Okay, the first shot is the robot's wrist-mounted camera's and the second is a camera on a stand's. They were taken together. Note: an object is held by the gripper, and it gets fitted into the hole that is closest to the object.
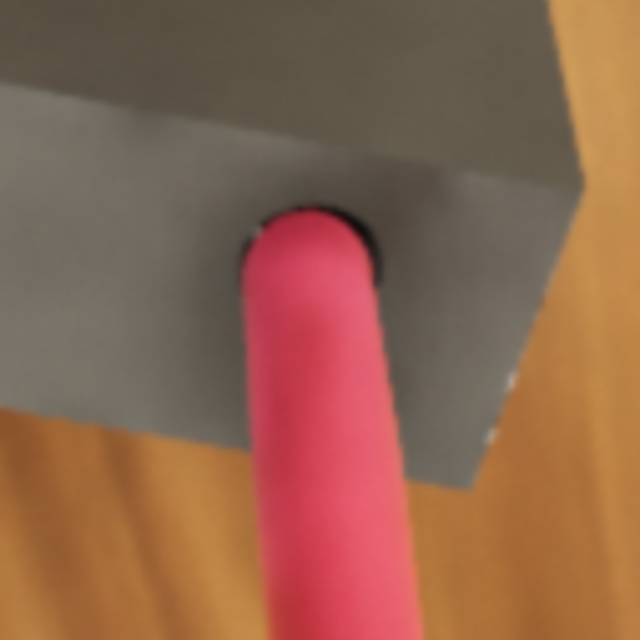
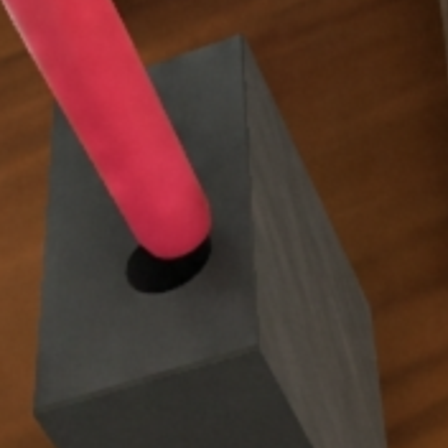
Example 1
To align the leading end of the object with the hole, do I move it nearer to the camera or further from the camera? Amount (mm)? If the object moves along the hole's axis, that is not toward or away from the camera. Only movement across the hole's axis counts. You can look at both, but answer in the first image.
further, 2.4 mm
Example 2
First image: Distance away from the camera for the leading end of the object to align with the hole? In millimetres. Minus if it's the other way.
+2.4
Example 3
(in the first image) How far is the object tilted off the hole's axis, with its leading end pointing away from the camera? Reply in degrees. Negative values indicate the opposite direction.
+1
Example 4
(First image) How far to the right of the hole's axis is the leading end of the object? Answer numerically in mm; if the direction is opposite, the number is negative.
-0.3
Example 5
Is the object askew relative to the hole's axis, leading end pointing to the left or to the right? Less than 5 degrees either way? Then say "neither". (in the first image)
neither
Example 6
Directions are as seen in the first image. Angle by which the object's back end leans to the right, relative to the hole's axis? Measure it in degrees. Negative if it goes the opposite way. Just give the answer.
0
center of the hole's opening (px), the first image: (309, 270)
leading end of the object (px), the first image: (304, 251)
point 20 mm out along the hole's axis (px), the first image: (323, 430)
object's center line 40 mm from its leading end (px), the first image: (338, 582)
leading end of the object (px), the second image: (181, 238)
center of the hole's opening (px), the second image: (168, 258)
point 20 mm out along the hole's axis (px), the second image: (94, 128)
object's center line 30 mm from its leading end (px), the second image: (73, 31)
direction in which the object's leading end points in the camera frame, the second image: [0.39, 0.63, 0.67]
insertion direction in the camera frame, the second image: [0.41, 0.62, 0.67]
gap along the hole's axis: 1.3 mm
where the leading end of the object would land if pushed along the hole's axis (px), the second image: (186, 246)
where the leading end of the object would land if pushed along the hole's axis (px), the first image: (303, 242)
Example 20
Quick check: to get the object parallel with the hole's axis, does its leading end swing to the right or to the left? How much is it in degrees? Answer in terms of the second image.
right, 1 degree
